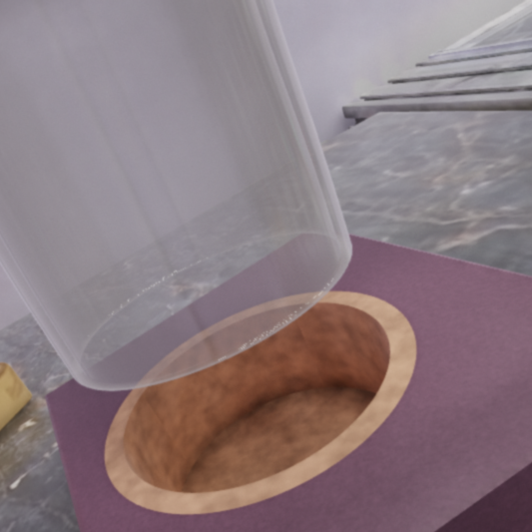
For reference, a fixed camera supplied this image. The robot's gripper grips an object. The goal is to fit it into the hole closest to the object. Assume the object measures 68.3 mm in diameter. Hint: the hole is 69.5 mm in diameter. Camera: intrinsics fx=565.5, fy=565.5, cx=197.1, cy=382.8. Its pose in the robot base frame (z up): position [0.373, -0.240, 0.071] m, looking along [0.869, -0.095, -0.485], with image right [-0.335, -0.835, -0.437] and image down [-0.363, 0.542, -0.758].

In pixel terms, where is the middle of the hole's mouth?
[246, 384]
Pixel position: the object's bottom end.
[205, 301]
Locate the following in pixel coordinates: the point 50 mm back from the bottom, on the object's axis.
[96, 73]
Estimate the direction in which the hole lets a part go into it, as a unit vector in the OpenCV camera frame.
[0.44, 0.76, 0.49]
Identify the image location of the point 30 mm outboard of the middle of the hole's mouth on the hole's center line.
[193, 281]
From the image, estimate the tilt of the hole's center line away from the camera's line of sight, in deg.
58.5°
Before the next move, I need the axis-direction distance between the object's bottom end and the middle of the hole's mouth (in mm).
24.1 mm
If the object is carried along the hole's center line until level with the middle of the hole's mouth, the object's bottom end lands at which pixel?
[246, 382]
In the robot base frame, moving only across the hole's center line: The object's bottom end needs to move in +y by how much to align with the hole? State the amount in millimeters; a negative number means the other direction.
0.4
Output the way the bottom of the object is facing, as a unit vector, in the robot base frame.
[-0.05, 0.05, -1.00]
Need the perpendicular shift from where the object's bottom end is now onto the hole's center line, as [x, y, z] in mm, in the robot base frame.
[-0.7, 0.4, 0.0]
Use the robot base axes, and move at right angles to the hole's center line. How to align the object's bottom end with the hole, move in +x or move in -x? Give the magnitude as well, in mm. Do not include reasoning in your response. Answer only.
-x, 0.7 mm
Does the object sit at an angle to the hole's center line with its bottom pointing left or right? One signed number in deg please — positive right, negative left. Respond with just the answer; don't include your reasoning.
-2.0
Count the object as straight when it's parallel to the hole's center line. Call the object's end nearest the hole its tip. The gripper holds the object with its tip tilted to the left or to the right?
The tip is tilted to the left.
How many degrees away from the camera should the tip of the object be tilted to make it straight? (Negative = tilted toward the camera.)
3.5°
